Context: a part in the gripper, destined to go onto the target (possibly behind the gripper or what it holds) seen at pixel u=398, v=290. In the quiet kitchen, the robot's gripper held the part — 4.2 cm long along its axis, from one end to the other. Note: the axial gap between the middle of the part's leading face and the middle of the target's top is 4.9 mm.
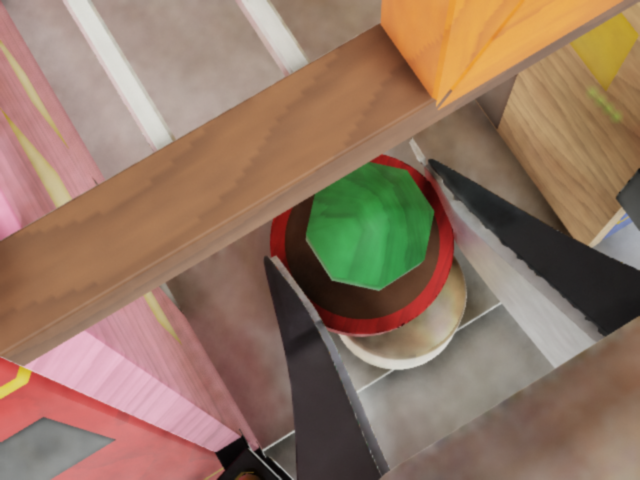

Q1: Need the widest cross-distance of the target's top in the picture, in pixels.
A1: 135

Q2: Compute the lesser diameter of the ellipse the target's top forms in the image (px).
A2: 130

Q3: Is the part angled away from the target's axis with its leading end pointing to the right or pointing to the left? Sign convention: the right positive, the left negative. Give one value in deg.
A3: -3.1

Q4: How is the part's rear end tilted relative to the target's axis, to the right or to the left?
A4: right

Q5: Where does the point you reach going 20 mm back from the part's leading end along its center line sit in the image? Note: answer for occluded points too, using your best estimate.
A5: (365, 234)

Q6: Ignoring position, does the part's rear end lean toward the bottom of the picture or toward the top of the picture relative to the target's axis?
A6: down

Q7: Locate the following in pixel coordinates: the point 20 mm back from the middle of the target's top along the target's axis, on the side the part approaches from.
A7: (402, 268)

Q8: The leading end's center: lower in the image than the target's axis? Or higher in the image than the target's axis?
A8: higher

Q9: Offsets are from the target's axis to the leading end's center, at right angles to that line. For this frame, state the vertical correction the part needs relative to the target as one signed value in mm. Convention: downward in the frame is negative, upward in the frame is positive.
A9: -8 mm

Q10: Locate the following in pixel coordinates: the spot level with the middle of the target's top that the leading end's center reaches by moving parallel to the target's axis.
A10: (359, 254)

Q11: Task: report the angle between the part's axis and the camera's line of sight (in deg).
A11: 8.7

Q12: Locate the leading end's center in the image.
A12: (359, 248)

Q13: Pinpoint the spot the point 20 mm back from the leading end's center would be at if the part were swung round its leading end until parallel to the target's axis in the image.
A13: (359, 222)

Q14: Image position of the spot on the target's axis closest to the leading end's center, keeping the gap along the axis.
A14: (399, 285)

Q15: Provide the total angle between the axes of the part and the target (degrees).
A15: 7.5
